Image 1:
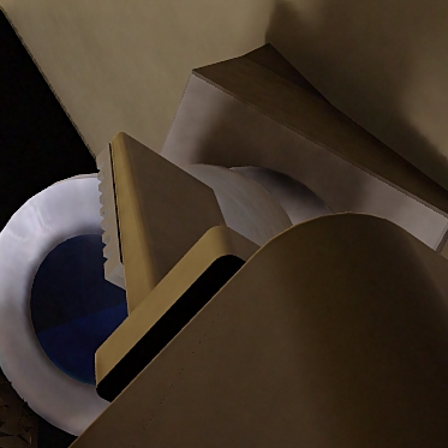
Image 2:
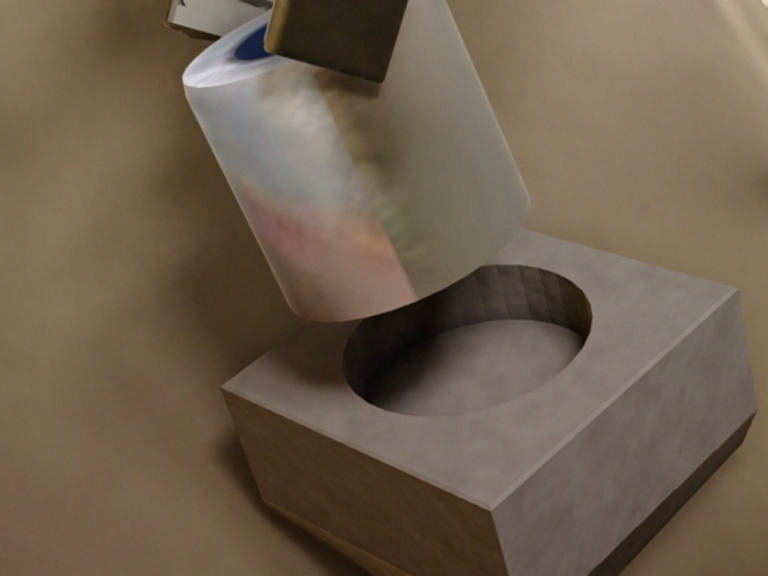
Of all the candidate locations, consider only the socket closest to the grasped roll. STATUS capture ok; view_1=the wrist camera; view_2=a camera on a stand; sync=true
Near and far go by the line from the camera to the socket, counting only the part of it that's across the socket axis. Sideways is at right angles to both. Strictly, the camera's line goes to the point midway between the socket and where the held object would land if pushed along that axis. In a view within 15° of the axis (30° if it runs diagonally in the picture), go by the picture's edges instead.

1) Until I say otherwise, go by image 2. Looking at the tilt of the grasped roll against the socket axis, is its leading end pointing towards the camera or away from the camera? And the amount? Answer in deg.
towards, 8.1°
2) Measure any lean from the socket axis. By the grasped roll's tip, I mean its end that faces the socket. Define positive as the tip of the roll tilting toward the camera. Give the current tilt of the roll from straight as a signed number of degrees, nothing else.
8.1
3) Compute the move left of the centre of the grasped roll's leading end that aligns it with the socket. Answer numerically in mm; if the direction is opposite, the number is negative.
-7.0
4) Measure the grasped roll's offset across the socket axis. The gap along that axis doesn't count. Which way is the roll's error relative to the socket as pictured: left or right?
Left
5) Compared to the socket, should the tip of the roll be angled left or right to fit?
Left.
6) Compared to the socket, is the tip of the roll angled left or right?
Right.
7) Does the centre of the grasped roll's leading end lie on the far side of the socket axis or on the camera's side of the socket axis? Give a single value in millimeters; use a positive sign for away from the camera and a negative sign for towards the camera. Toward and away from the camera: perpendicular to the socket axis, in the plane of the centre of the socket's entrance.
-0.7
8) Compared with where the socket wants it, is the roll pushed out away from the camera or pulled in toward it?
Pulled in
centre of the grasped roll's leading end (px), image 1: [202, 272]
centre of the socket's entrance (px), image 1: [257, 264]
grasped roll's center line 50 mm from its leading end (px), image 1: [103, 307]
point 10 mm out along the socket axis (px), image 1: [242, 276]
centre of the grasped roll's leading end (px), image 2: [408, 248]
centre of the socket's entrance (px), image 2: [465, 335]
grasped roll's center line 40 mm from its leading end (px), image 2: [331, 82]
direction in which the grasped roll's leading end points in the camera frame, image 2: [0.40, 0.84, 0.38]
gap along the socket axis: 25.9 mm
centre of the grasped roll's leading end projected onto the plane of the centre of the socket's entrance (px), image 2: [435, 346]
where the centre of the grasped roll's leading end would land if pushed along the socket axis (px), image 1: [244, 243]
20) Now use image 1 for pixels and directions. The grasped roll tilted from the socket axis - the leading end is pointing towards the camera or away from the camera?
away
